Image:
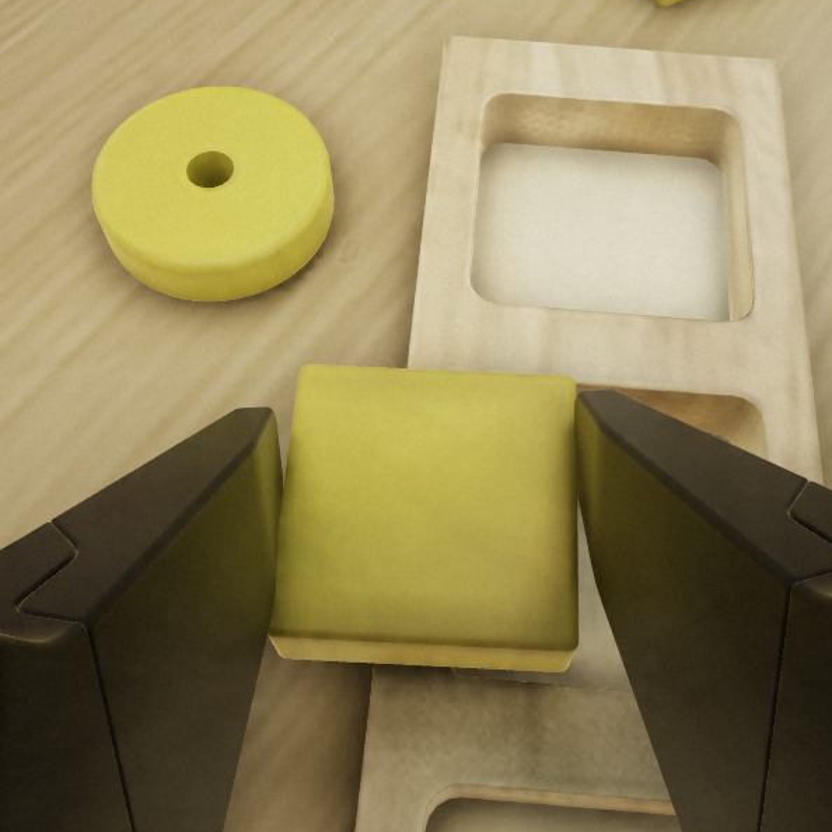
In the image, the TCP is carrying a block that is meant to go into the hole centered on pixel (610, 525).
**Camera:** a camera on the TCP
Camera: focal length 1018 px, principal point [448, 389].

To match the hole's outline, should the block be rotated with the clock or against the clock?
with

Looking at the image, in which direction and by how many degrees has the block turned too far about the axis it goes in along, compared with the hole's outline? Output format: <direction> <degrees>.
counterclockwise 1.9

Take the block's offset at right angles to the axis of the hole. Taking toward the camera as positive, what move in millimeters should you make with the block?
-8.3 mm

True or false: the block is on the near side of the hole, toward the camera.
True

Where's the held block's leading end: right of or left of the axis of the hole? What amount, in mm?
left, 20.7 mm

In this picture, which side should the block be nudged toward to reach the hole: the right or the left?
It should be nudged toward the right.

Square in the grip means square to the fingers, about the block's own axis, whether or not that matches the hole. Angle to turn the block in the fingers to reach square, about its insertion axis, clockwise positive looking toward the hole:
-6.2°
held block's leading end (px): [430, 530]
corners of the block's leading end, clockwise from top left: [310, 404], [566, 415], [568, 675], [277, 660]
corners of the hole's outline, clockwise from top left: [461, 372], [763, 396], [786, 704], [434, 674]
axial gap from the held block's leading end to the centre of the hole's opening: 5.8 mm
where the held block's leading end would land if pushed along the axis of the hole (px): [430, 547]
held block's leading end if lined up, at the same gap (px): [618, 507]
